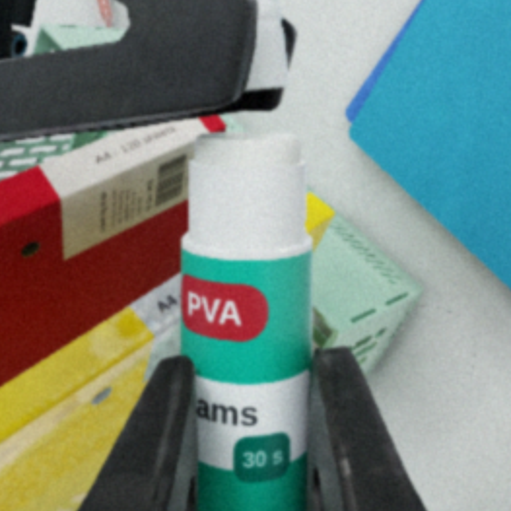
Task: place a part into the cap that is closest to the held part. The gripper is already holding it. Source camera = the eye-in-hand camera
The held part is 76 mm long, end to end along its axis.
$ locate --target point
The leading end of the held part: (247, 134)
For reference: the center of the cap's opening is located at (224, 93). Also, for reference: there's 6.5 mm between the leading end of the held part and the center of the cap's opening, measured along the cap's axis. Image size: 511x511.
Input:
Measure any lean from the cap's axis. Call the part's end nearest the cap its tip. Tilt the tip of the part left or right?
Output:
Left
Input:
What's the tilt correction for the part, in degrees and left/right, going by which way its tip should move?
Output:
6° left
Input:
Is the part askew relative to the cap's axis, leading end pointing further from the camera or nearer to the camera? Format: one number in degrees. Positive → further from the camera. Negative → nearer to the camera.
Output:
-1
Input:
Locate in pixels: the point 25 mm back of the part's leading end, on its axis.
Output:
(246, 302)
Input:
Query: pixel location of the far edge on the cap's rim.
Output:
(225, 94)
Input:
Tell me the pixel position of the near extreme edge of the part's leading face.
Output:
(248, 137)
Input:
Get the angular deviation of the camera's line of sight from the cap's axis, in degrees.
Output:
89
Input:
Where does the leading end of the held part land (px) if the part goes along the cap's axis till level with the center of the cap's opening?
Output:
(243, 90)
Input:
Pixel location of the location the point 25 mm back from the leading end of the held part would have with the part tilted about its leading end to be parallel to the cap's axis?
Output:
(265, 302)
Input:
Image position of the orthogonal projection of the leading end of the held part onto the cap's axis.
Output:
(228, 135)
